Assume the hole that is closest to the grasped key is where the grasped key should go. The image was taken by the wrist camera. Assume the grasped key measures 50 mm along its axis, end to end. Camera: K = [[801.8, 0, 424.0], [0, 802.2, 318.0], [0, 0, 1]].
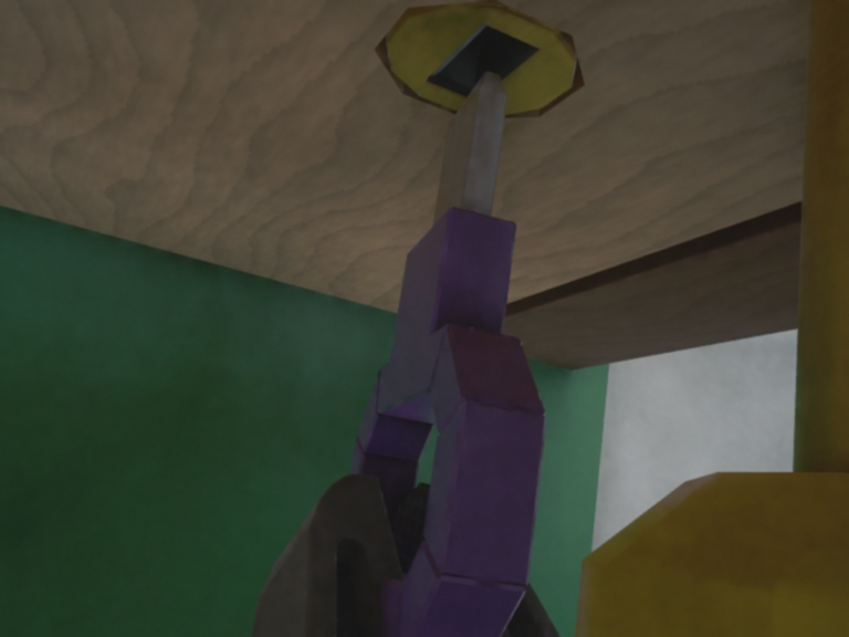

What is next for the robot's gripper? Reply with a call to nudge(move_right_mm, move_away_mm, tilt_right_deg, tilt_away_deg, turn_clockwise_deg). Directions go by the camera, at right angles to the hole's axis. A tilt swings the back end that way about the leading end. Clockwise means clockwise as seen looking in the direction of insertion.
nudge(-0.4, -0.2, -1, 1, 11)

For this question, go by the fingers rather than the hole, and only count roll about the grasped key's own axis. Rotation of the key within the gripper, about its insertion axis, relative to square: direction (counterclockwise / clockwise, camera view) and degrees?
counterclockwise, 13°

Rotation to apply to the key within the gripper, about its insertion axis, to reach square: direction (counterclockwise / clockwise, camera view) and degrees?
clockwise, 13°

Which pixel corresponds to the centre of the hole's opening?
(479, 65)

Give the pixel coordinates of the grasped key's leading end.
(479, 90)

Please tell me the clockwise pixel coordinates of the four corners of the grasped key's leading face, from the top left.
(483, 64), (507, 72), (476, 112), (454, 106)

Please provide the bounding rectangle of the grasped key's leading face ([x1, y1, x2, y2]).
[454, 64, 507, 112]

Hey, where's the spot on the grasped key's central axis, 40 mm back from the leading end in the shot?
(417, 516)

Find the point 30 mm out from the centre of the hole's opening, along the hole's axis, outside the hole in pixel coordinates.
(429, 369)

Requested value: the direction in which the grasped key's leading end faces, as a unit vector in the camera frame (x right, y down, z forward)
[0.15, -0.96, 0.25]

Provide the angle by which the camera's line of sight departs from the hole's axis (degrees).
58 degrees

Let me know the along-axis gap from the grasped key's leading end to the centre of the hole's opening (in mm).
2 mm

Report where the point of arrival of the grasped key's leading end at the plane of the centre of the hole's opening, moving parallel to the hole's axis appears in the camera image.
(483, 67)
